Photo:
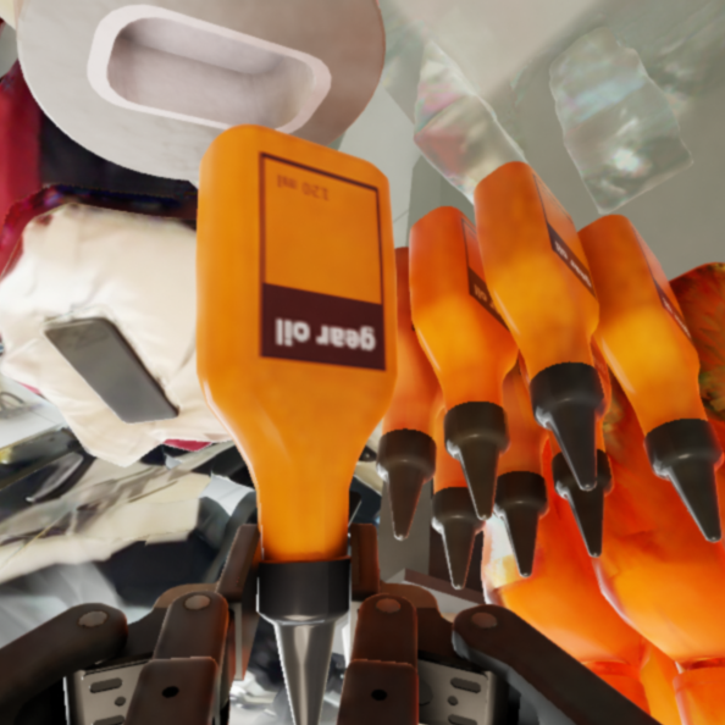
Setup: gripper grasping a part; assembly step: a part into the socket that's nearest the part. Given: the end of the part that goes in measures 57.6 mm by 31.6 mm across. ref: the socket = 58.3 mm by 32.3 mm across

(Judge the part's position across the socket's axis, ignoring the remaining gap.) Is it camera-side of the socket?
No.
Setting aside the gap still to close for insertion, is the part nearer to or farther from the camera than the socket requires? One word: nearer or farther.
farther
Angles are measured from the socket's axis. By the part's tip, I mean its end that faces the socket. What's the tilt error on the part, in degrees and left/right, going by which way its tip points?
10° right
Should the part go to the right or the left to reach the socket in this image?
The left
